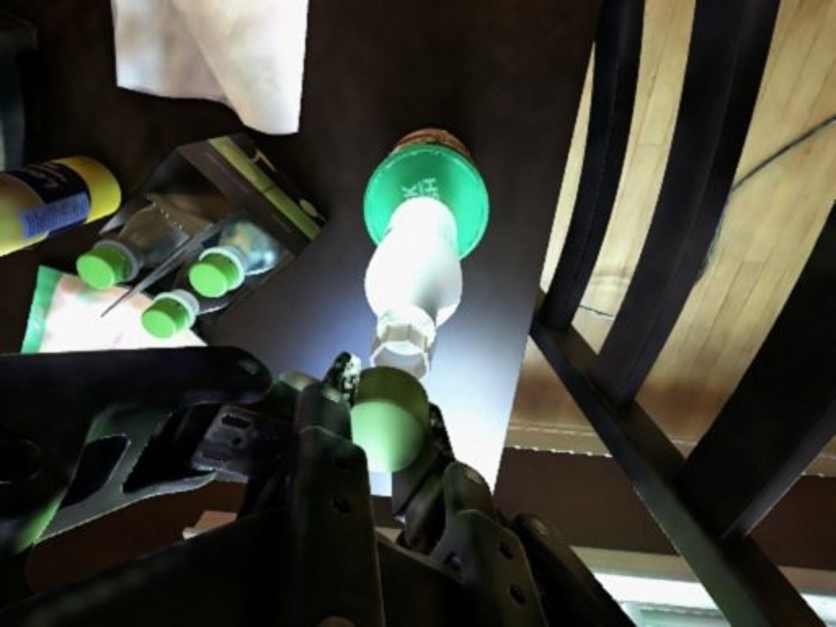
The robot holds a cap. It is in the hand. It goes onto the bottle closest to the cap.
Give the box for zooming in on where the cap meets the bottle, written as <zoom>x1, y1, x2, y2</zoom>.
<zoom>290, 300, 480, 490</zoom>
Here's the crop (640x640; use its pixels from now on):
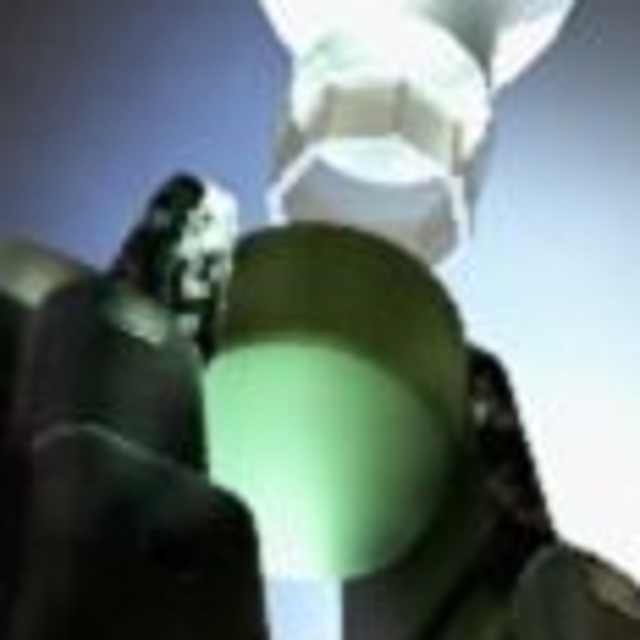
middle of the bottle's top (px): (369, 220)
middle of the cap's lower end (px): (320, 347)
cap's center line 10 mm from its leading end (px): (305, 417)
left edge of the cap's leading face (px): (173, 320)
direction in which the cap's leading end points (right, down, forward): [0.05, -0.42, 0.91]
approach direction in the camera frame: [0.06, -0.48, 0.87]
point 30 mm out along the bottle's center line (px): (334, 424)
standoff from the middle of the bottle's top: 20.5 mm
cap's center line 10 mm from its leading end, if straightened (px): (305, 424)
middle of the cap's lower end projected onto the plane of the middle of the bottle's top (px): (345, 216)
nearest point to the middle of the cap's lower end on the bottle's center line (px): (347, 351)
